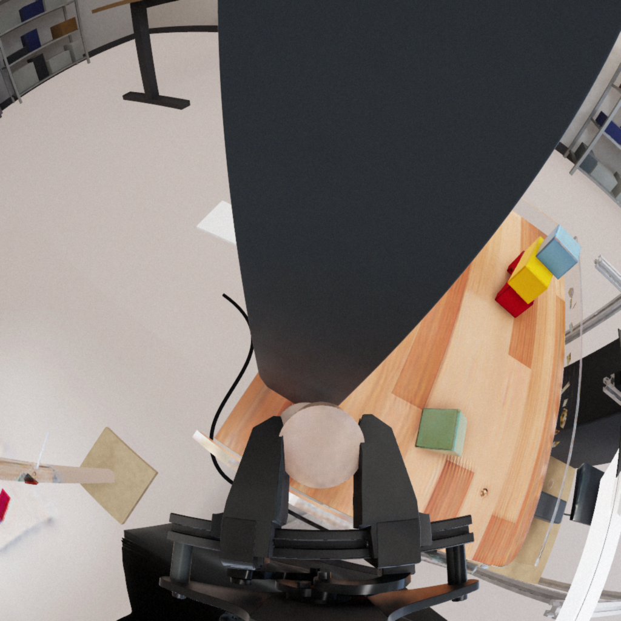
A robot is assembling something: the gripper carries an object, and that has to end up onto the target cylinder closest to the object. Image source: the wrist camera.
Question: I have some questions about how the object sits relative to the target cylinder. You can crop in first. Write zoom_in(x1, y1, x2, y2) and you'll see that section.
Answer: zoom_in(230, 370, 380, 520)
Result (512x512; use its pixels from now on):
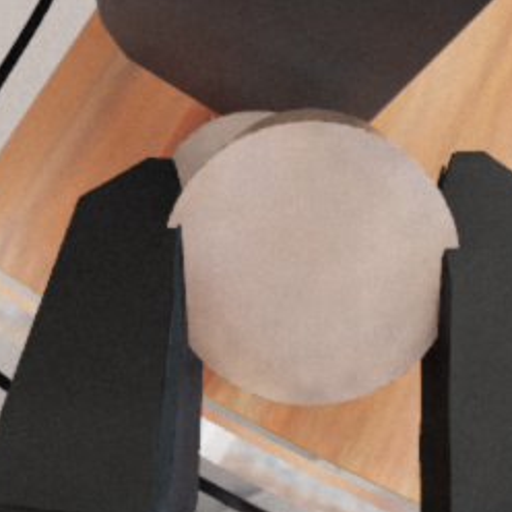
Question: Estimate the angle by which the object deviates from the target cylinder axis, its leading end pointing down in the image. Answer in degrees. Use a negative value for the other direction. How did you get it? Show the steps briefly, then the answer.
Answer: Leading end at (310,221)
20 mm back along its center line: (310,249)
If it were straight, that would be at (337,207)
The difference has a component of 41.1 px down in the image
At about 9.29 px/mm, that's 41.1 / 9.29 = 4.4 mm
Its tail end leans asin(4.4 / 20) = 13° that way, so its leading end points up in the image
Answer: -13
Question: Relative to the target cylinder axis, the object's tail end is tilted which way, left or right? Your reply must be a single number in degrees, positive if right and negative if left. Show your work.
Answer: Leading end at (310,221)
20 mm back along its center line: (310,249)
If it were straight, that would be at (337,207)
The difference has a component of 26.0 px left
At about 9.44 px/mm, that's 26.0 / 9.44 = 2.8 mm
Its tail end leans asin(2.8 / 20) = 8° that way, so its leading end points right
Answer: -8
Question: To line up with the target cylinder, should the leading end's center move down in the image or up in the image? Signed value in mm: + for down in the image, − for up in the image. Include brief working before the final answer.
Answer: Leading end at (310,221), target cylinder at (258,212)
Gap along the axis ≈ 16.0 mm
Pushed straight on, it lands at (294,230)
Its miss has a component of 17.9 px down in the image
Scale that way ≈ 7.05 px/mm
Offset = 17.9 / 7.05 = 2.5 mm
Answer: -2.5
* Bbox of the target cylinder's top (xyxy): [152, 110, 362, 315]
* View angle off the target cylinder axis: 7 degrees
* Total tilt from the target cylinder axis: 15 degrees
